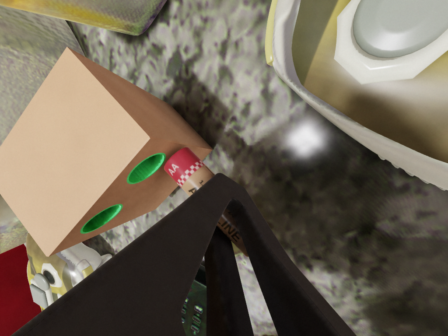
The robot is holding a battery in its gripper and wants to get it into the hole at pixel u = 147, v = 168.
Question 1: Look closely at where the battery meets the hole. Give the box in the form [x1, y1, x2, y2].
[100, 90, 270, 260]
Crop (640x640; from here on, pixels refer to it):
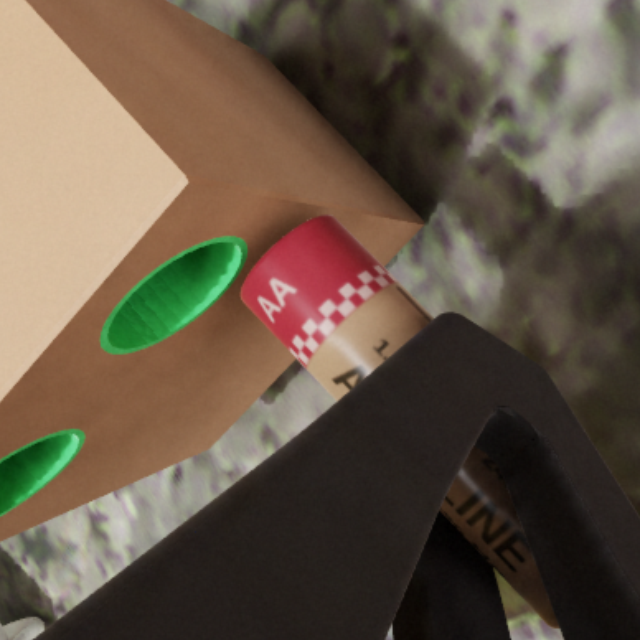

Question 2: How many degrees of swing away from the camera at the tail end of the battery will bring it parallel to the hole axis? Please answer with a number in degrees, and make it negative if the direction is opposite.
-1

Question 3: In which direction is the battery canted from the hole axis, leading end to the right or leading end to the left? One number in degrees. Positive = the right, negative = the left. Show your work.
Leading end at [281, 250]
30 mm back along its center line: [464, 440]
If it were straight, that would be at [460, 444]
The difference has a component of 5.9 px to the right
At about 9.16 px/mm, that's 5.9 / 9.16 = 0.6 mm
Its tail end leans asin(0.6 / 30) = 1° that way, so its leading end points to the left
So: -1

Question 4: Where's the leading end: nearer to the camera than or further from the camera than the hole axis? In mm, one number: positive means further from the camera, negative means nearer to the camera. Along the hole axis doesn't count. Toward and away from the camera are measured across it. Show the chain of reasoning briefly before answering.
Leading end at [281, 250], hole at [178, 296]
Gap along the axis ≈ 1.4 mm
Pushed straight in, it lands at [273, 241]
Its miss has a component of 18.1 px further from the camera
Scale that way ≈ 3.33 px/mm
Offset = 18.1 / 3.33 = 5.4 mm
So: +5.4
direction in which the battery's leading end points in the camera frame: [-0.70, -0.71, 0.10]
